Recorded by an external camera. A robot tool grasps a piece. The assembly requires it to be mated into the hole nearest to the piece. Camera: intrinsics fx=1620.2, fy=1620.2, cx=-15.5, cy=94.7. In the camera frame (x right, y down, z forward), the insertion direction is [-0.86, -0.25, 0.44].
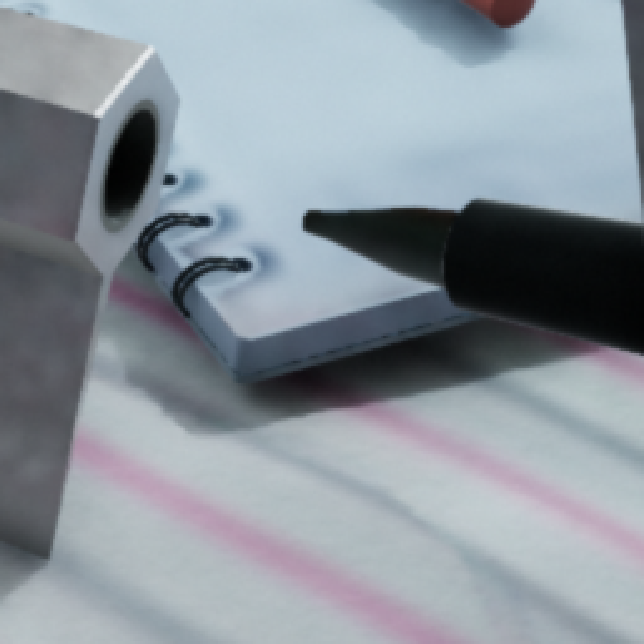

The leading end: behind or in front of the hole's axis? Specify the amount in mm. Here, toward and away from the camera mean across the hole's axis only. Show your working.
Leading end at (308, 221), hole at (130, 166)
Gap along the axis ≈ 17.6 mm
Pushed straight in, it lands at (130, 168)
Its miss has a component of 0.6 px away from the viewer
Scale that way ≈ 3.71 px/mm
Offset = 0.6 / 3.71 = 0.2 mm
So: Behind, 0.2 mm
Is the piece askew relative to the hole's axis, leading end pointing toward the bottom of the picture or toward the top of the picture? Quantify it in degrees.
Down, 4 deg
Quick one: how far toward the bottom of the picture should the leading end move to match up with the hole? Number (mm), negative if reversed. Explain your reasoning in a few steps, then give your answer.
Leading end at (308, 221), hole at (130, 166)
Gap along the axis ≈ 17.6 mm
Pushed straight in, it lands at (130, 168)
Its miss has a component of 2.3 px toward the bottom of the picture
Scale that way ≈ 10.62 px/mm
Offset = 2.3 / 10.62 = 0.2 mm
So: -0.2
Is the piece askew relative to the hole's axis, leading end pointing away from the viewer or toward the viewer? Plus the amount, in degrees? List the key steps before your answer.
If it were straight, the piece would be seen about 76° from end-on
It's seen about 56° from end-on
Its tail end leans 76 - 56 = 20° toward the viewer, so its leading end points away from the viewer
So: Away, 20 deg
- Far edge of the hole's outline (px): (150, 172)
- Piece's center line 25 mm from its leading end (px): (573, 274)
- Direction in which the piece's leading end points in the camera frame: [-0.69, -0.11, 0.72]
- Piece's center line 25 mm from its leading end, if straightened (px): (596, 306)
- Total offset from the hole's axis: 0.3 mm
